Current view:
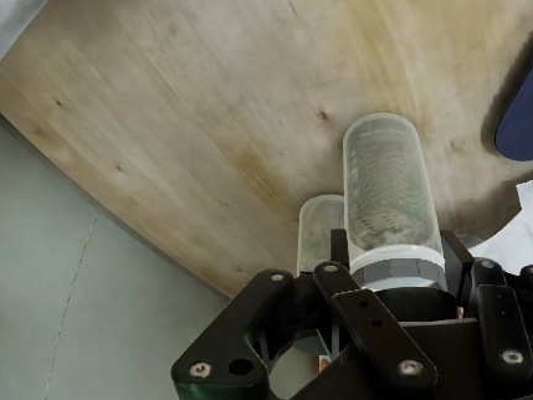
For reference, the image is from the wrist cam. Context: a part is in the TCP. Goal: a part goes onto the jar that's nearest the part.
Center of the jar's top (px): (398, 298)
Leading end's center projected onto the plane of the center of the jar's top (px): (397, 294)
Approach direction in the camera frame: [-0.02, -0.82, 0.57]

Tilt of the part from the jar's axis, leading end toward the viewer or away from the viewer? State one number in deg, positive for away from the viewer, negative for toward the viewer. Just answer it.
+1

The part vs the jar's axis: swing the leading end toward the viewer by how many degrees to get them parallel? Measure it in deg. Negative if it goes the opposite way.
+1
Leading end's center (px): (398, 312)
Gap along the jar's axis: 8.2 mm
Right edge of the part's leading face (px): (456, 305)
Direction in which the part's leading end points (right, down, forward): [-0.01, -0.81, 0.58]
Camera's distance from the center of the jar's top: 16.2 cm
